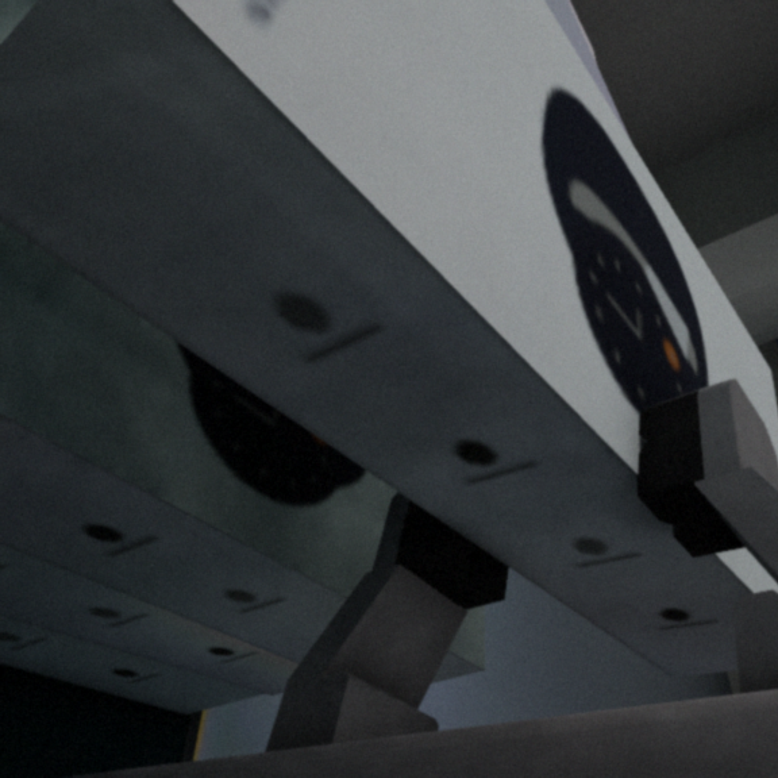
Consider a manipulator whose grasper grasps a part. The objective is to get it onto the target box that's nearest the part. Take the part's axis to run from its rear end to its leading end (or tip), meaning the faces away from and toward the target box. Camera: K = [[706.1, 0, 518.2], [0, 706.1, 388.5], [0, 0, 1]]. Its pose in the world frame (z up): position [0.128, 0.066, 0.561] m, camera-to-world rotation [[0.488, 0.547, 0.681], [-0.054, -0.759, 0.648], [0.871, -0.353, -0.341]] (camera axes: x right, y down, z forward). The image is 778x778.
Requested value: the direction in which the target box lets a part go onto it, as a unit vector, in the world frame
[0.00, 0.00, -1.00]

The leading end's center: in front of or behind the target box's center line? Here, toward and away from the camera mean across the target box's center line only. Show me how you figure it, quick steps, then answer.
Leading end at [483, 346], target box at [287, 378]
Gap along the axis ≈ 43.5 mm
Pushed straight on, it lands at [311, 422]
Its miss has a component of 2.1 px away from the viewer
Scale that way ≈ 2.85 px/mm
Offset = 2.1 / 2.85 = 0.7 mm
So: Behind

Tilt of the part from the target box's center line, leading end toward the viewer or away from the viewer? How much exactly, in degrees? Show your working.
If it were straight, the part would be seen about 69° from end-on
It's seen about 59° from end-on
Its rear end leans 69 - 59 = 10° toward the viewer, so its leading end points away from the viewer
So: 10 deg away

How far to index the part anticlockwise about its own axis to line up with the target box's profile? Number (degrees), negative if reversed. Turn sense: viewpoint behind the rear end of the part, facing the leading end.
2

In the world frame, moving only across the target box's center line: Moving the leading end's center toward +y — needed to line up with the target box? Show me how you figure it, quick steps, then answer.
Move toward the bottom of the picture ≈ -10.7 mm, along [0.77, -0.64, 0.00]
Move away from the viewer ≈ -0.7 mm, along [0.64, 0.77, 0.00]
y: -10.7 × -0.64 + -0.7 × 0.77 = 6.3 mm
So: Yes

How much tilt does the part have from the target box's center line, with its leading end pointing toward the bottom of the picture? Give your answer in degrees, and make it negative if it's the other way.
-1

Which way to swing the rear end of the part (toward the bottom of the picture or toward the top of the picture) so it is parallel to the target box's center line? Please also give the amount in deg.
1 deg up

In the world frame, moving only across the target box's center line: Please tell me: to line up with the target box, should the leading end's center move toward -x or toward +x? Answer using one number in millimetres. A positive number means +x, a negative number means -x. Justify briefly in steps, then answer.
Move toward the bottom of the picture ≈ -10.7 mm, along [0.77, -0.64, 0.00]
Move away from the viewer ≈ -0.7 mm, along [0.64, 0.77, 0.00]
x: -10.7 × 0.77 + -0.7 × 0.64 = -8.7 mm
So: -8.7
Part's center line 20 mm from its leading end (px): [571, 311]
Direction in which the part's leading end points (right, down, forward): [-0.82, 0.29, 0.49]
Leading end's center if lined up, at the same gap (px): [459, 297]
